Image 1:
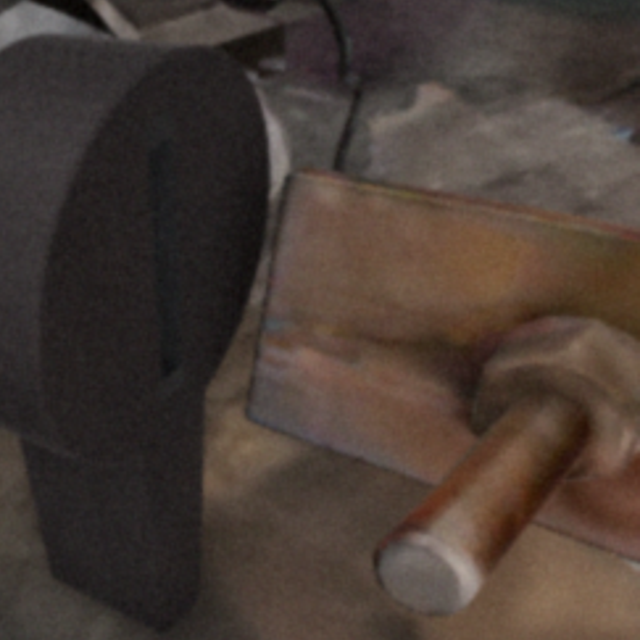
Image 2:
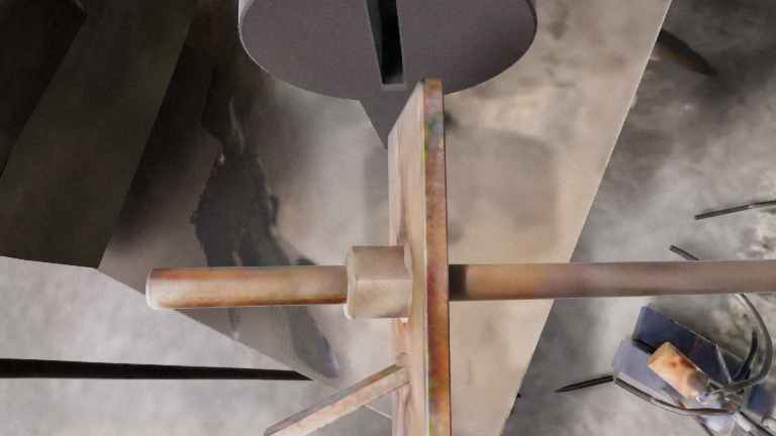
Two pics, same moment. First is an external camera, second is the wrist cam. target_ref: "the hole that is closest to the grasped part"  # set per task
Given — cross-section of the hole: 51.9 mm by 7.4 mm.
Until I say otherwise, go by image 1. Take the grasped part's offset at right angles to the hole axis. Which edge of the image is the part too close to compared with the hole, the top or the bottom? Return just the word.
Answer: bottom
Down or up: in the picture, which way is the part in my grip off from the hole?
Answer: down
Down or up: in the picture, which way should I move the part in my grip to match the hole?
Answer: up
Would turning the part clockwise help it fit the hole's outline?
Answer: No.
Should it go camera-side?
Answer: Yes.
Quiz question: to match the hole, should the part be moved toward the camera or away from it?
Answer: Toward it
